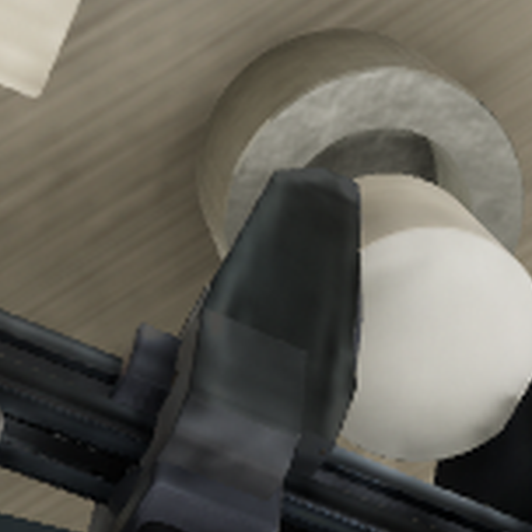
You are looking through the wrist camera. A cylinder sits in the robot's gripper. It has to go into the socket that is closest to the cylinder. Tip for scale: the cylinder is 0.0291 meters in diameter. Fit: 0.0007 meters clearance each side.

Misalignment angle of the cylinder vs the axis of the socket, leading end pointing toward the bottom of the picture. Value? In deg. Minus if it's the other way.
7
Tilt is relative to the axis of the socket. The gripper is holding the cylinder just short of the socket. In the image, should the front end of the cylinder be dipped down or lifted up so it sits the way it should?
up
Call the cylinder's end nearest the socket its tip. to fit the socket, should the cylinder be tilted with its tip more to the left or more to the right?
left
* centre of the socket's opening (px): (377, 223)
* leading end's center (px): (382, 276)
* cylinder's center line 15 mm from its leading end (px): (403, 309)
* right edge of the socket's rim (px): (471, 215)
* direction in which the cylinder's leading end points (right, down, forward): [-0.13, -0.30, 0.94]
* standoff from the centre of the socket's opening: 20.3 mm
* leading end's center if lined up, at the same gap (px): (416, 274)
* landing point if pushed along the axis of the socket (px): (347, 225)
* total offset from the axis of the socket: 4.8 mm
